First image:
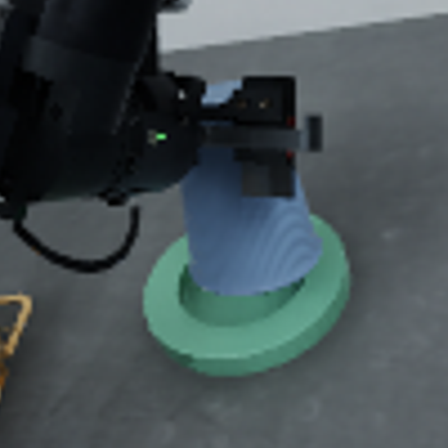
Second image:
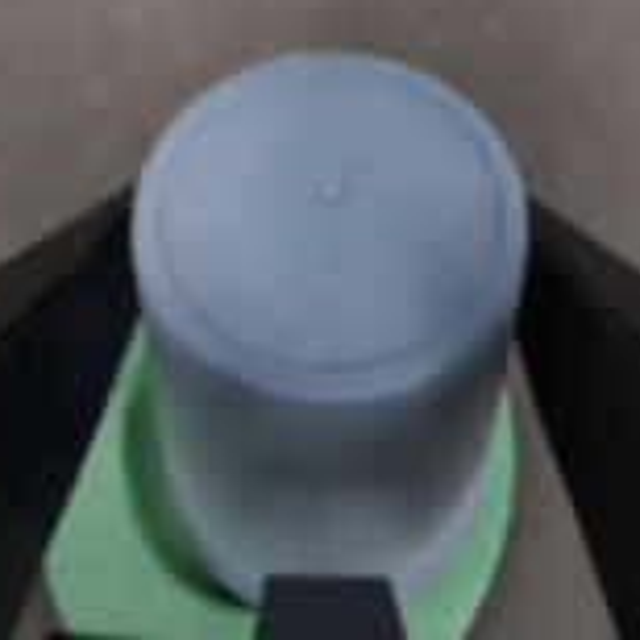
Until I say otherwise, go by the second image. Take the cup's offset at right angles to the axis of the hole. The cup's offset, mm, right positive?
14.3 mm
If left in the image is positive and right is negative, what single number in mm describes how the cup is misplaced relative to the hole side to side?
-14.3 mm
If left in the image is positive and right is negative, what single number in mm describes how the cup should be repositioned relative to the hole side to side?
+14.3 mm
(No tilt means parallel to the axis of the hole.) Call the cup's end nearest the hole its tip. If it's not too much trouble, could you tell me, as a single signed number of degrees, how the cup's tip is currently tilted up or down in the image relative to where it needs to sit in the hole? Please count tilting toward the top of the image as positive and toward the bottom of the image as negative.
-12°
